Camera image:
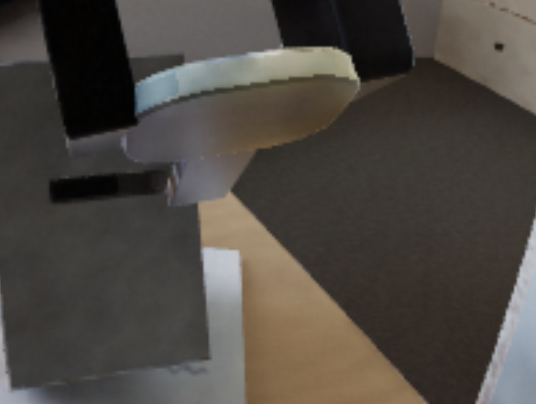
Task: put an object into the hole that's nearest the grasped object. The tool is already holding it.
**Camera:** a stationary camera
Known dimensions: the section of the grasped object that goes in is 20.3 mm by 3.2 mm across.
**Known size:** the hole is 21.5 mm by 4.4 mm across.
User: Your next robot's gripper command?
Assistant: Tilt the object's back end 12° down in the image and 16° away from the camera, pivoting on its leading end. Turn it 3° clockwise, as seen from its back end. Move the object 1.6 mm up in the image and 5.7 mm towards the camera. Then push it straight in.

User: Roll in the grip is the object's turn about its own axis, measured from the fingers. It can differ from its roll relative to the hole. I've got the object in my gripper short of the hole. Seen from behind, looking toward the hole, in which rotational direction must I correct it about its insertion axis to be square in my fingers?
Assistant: Counter-clockwise

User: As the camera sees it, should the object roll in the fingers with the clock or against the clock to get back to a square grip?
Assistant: against the clock
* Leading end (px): (195, 192)
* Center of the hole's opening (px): (109, 186)
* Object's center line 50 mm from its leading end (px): (245, 82)
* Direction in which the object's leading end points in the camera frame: [-0.03, 0.10, 0.99]
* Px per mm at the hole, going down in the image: 5.7
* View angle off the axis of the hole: 15°
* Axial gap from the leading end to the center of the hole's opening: 27.1 mm
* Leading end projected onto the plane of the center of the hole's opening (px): (140, 193)
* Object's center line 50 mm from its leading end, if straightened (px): (388, 190)
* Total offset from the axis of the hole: 5.9 mm
